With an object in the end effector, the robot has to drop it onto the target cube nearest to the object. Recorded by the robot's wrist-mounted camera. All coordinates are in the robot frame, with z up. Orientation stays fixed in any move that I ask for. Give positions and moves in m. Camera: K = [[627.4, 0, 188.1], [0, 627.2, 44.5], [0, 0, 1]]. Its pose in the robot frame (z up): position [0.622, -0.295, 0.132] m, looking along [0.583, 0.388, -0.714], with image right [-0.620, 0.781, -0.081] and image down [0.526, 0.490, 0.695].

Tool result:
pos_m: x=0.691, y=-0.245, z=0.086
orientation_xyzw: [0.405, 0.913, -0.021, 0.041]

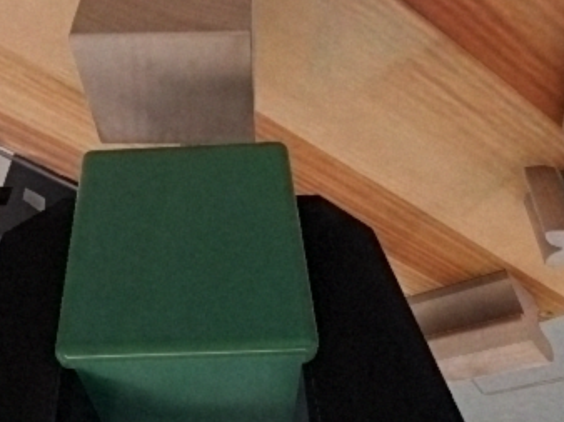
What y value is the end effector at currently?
-0.245
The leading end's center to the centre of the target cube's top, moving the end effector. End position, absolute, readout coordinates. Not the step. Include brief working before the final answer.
Now at x=0.691, y=-0.245, z=0.086
Move by x=0.002, y=-0.006, z=-0.019
x: 0.691 + 0.002 = 0.693
y: -0.245 - 0.006 = -0.251
z: 0.086 - 0.019 = 0.067
Final answer: x=0.693, y=-0.251, z=0.067
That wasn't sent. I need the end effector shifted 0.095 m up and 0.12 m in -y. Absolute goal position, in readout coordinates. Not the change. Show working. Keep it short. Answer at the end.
Now at x=0.691, y=-0.245, z=0.086
Move by x=0.000, y=-0.120, z=0.095
x: 0.691 + 0.000 = 0.691
y: -0.245 - 0.120 = -0.365
z: 0.086 + 0.095 = 0.181
Final answer: x=0.691, y=-0.365, z=0.181
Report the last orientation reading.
[0.405, 0.913, -0.021, 0.041]
